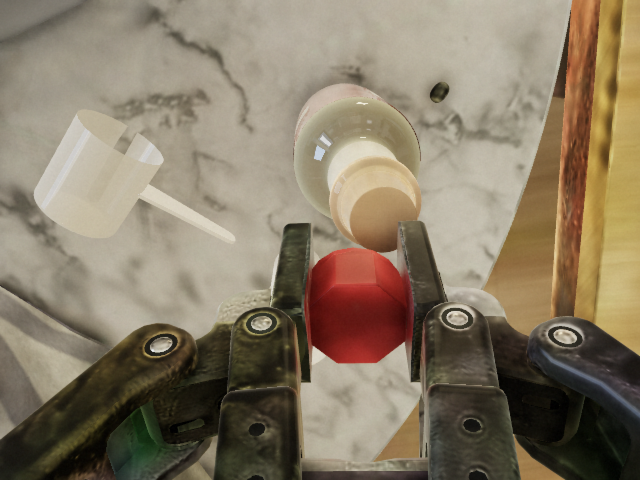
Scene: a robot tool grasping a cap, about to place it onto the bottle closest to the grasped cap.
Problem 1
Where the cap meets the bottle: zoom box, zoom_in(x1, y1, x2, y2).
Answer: zoom_in(160, 90, 470, 400)
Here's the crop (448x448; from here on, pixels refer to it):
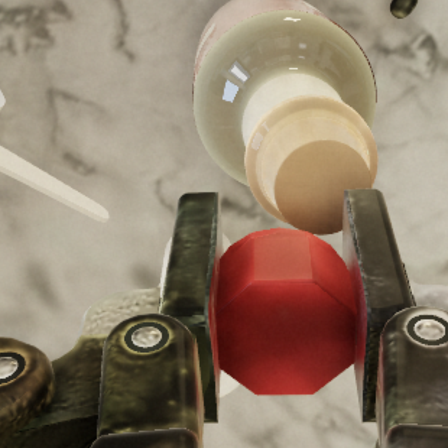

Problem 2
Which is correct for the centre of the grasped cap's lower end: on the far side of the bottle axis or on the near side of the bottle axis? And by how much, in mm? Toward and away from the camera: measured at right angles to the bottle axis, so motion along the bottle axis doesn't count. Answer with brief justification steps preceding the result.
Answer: Leading end at (280, 286), bottle at (323, 188)
Gap along the axis ≈ 9.8 mm
Pushed straight on, it lands at (276, 266)
Its miss has a component of 60.4 px to the far side
Scale that way ≈ 5.26 px/mm
Offset = 60.4 / 5.26 = 11.5 mm
=> 11.5 mm to the far side

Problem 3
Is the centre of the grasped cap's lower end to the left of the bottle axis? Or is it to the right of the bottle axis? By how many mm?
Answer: 12.2 mm left

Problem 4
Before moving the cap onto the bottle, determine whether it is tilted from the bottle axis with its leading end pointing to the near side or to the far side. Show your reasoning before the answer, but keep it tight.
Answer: Leading end at (280, 286)
10 mm back along its center line: (282, 322)
If it were straight, that would be at (285, 309)
The difference has a component of 12.1 px to the far side
At about 5.7 px/mm, that's 12.1 / 5.7 = 2.1 mm
Its back end leans asin(2.1 / 10) = 12° that way, so its leading end points to the near side
=> Near side

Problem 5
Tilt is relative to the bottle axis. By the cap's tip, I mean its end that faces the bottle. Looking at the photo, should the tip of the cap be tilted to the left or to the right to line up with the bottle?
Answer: To the left.

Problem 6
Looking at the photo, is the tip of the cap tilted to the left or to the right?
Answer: To the right.

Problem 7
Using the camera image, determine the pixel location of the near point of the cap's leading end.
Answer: (259, 230)

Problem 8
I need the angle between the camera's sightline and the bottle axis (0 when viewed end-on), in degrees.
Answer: 17
